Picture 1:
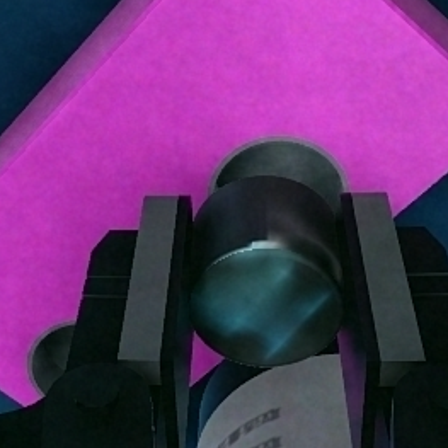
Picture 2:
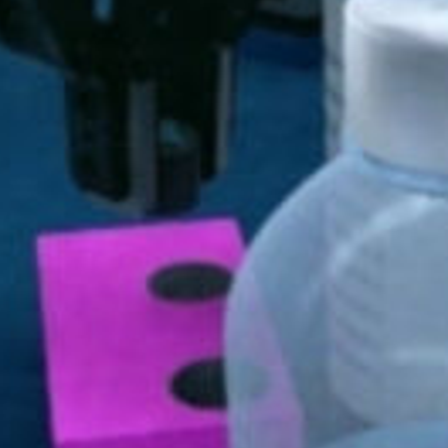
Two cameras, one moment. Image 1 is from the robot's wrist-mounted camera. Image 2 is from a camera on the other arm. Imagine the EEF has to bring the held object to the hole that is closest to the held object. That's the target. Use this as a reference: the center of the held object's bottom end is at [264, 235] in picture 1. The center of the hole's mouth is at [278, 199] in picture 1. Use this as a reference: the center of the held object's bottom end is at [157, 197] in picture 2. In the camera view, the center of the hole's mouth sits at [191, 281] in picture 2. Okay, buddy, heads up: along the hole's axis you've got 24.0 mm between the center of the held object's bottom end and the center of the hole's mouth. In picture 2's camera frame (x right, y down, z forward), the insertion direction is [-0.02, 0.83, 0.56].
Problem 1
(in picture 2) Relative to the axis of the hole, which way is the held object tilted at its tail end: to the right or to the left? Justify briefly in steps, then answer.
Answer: Leading end at [157, 197]
10 mm back along its center line: [157, 163]
If it were straight, that would be at [154, 162]
The difference has a component of 2.3 px to the right
At about 3.86 px/mm, that's 2.3 / 3.86 = 0.6 mm
Its tail end leans asin(0.6 / 10) = 3° that way, so its leading end points to the left
Answer: right

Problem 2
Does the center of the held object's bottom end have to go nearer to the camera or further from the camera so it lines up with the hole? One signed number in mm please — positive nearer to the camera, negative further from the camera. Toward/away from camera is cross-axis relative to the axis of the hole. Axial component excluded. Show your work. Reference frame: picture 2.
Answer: Picture 2: leading end at [157, 197], hole at [191, 281]
Picture 1: leading end at [264, 235], hole at [278, 199]
Let g be the gap along the axis, d the offset away from picture 2's camera, and s the offset to the right in picture 2
s ≈ -7.2 mm
In picture 2 it looks 22.5 mm out along the axis: 0.89 g + 0.46 d = 22.5
In picture 1 it looks 5.5 mm out along the axis: 0.49 g - 0.55 d + 0.68 s = 5.5
Solving: g = 24.0 mm, d = 2.5 mm
Answer: 2.5

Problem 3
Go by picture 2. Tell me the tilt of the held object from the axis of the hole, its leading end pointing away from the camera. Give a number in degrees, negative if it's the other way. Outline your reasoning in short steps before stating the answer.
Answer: If it were straight, the held object would be seen about 66° from end-on
It's seen about 63° from end-on
Its tail end leans 66 - 63 = 3° nearer to the camera, so its leading end points further from the camera
Answer: 3
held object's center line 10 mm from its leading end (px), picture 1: [265, 276]
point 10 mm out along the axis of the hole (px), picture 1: [279, 228]
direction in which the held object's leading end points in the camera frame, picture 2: [-0.09, 0.81, 0.58]
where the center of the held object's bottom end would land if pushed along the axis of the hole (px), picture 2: [164, 278]
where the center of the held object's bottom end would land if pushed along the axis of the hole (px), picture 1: [262, 163]

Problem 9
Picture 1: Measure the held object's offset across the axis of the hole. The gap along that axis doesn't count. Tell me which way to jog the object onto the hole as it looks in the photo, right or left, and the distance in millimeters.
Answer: Right, 2.5 millimeters

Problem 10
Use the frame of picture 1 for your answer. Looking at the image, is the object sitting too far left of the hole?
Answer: Yes
